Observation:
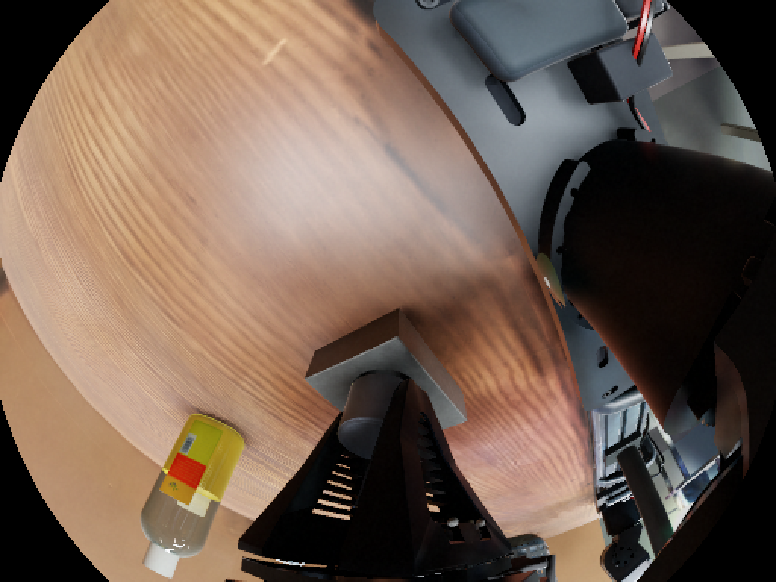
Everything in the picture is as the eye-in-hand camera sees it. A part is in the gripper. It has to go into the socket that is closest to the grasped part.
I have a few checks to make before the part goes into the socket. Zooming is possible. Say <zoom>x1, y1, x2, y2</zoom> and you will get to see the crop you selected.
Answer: <zoom>290, 330, 450, 490</zoom>
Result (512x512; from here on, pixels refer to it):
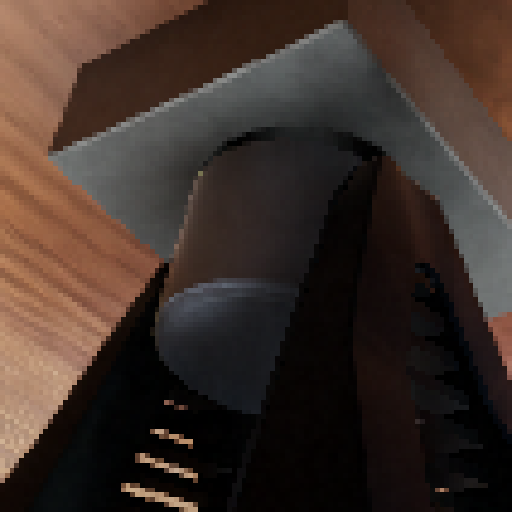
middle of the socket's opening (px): [303, 199]
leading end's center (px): [297, 218]
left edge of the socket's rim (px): [197, 188]
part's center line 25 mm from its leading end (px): [272, 356]
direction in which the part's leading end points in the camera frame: [0.12, -0.42, 0.90]
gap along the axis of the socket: 5.7 mm
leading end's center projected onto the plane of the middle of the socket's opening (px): [300, 190]
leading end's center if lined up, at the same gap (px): [301, 227]

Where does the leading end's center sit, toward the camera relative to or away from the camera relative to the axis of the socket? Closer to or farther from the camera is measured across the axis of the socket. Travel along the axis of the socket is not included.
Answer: toward

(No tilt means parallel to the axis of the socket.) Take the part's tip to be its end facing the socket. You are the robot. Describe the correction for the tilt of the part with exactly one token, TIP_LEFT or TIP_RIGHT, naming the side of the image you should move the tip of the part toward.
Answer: TIP_LEFT

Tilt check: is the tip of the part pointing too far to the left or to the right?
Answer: right
